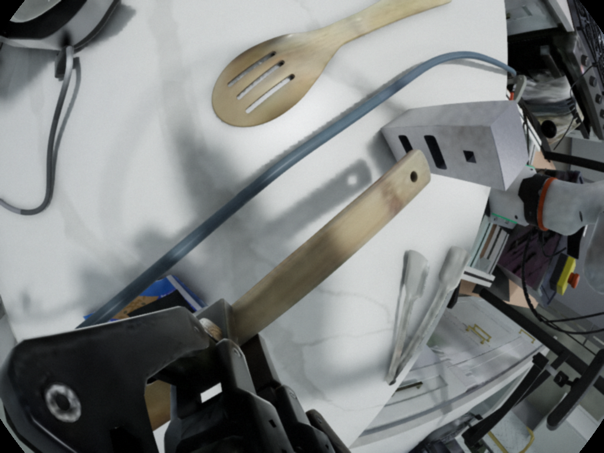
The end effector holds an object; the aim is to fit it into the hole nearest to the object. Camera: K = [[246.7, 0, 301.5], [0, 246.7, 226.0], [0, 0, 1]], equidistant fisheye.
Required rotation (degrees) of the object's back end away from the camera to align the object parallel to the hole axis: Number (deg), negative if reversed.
12
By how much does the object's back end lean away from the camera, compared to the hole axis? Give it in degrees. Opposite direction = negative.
-12
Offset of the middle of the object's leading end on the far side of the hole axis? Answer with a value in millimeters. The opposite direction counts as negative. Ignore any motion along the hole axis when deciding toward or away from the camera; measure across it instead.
-1.6
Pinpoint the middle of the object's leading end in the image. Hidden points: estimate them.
(423, 162)
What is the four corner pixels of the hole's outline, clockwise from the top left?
(423, 135), (434, 135), (447, 170), (436, 168)
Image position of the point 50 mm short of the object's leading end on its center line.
(379, 202)
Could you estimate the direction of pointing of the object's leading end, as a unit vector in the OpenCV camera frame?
[0.76, -0.61, 0.23]
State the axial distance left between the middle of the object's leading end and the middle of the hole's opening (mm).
14.8 mm
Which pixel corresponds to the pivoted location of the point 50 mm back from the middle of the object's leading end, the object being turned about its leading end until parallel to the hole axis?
(372, 204)
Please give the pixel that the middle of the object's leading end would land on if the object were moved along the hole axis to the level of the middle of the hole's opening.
(436, 151)
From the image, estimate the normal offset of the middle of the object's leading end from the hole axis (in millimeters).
1.6 mm
